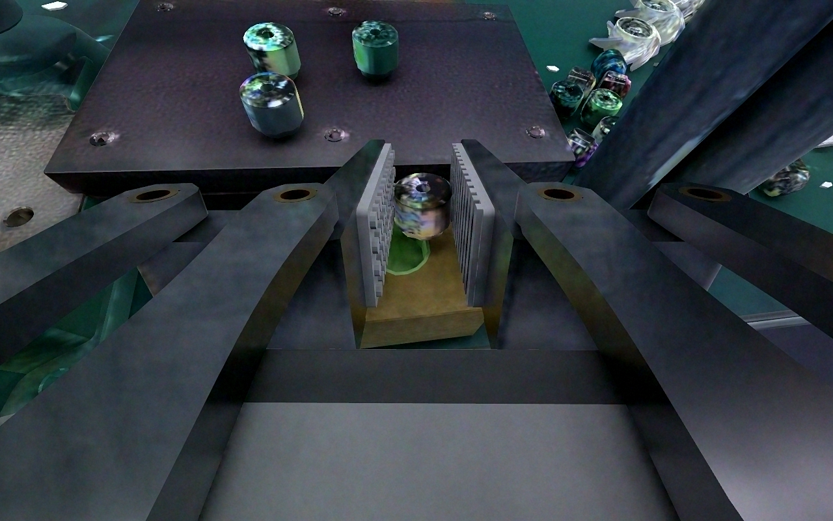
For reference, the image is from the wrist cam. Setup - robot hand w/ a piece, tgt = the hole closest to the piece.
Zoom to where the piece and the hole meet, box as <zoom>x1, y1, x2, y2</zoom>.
<zoom>340, 110, 510, 280</zoom>
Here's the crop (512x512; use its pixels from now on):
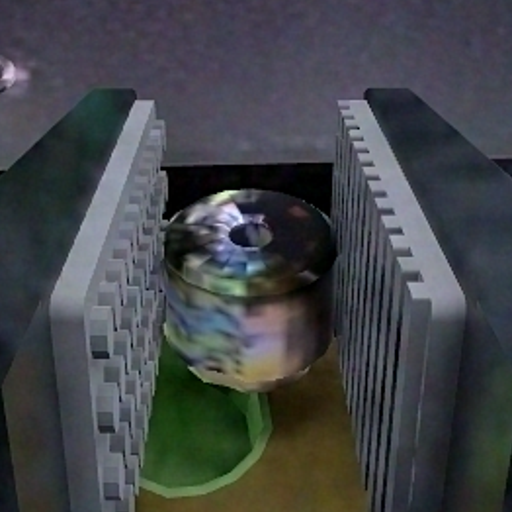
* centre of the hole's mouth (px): (174, 406)
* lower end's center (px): (249, 357)
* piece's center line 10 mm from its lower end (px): (249, 287)
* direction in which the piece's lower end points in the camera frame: [0.01, 0.69, 0.73]
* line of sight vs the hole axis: 30°
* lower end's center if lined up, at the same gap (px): (175, 388)
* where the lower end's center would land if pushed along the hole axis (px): (246, 375)
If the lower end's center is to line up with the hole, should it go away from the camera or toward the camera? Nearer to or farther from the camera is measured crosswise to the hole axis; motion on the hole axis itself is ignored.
toward
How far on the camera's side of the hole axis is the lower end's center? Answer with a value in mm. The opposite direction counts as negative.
-5.3
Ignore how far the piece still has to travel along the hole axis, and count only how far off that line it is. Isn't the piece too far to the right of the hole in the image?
Yes
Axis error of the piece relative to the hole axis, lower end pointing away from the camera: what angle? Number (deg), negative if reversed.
-15
